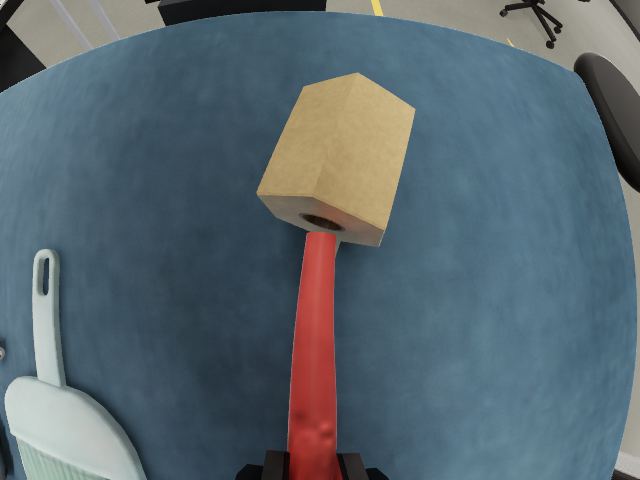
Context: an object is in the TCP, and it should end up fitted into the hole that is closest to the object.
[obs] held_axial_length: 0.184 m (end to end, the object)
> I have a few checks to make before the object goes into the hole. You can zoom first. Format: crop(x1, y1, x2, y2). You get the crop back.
crop(160, 150, 400, 390)
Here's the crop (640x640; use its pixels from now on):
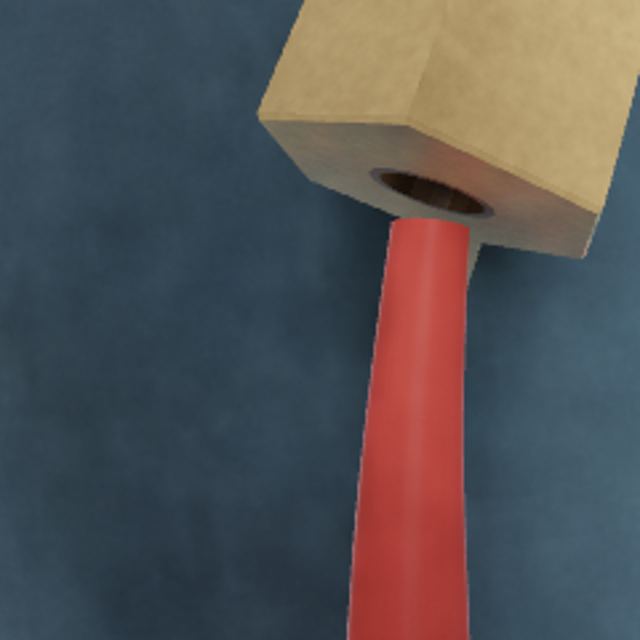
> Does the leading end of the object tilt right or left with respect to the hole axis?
left
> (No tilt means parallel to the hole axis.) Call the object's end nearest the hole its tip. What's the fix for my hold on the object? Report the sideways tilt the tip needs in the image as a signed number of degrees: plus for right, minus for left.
14°
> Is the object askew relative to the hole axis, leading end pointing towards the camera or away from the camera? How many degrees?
0°
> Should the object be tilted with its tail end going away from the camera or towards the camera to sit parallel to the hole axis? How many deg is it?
0°
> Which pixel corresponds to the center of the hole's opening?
[431, 193]
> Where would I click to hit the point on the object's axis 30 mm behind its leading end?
[408, 521]
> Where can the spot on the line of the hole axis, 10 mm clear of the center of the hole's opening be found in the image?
[400, 285]
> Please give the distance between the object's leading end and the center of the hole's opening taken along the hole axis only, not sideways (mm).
3.2 mm
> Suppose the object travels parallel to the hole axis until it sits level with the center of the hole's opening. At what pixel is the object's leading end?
[440, 196]
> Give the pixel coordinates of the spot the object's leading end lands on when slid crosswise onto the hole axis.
[422, 222]
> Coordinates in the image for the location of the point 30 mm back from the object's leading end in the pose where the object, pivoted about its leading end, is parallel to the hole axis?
[335, 507]
